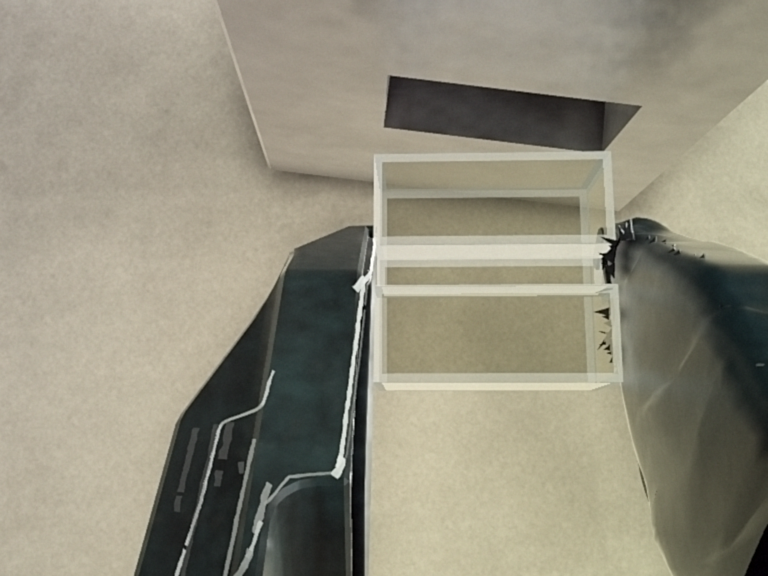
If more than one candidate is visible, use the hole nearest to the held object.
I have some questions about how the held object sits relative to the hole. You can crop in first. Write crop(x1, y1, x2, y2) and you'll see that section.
crop(240, 0, 710, 470)
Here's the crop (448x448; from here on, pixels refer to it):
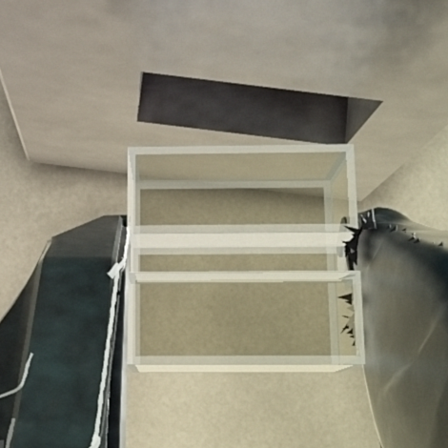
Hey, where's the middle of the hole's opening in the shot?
(250, 112)
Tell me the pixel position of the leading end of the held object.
(235, 164)
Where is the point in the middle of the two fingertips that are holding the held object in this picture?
(234, 230)
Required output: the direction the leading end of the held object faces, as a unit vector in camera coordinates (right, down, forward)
[0.00, -0.98, 0.19]
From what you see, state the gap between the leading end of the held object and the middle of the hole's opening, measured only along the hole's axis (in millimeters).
6
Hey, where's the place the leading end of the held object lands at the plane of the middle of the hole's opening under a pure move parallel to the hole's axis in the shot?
(239, 121)
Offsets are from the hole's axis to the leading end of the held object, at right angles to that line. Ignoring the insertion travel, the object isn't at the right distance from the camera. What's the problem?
It's too far from the camera.
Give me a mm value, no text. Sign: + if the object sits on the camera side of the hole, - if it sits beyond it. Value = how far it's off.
-4
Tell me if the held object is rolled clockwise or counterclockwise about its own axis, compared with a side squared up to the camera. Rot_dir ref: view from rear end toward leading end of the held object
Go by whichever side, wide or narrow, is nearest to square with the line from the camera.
clockwise
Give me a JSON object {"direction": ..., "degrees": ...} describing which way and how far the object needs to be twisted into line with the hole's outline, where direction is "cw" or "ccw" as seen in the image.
{"direction": "cw", "degrees": 4.2}
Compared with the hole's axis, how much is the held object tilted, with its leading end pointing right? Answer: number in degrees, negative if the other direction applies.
-6.4
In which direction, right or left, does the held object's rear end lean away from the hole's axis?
right
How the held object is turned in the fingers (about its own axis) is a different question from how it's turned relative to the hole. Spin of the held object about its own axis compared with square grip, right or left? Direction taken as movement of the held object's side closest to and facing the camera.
left
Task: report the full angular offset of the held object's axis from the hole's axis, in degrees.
6.4
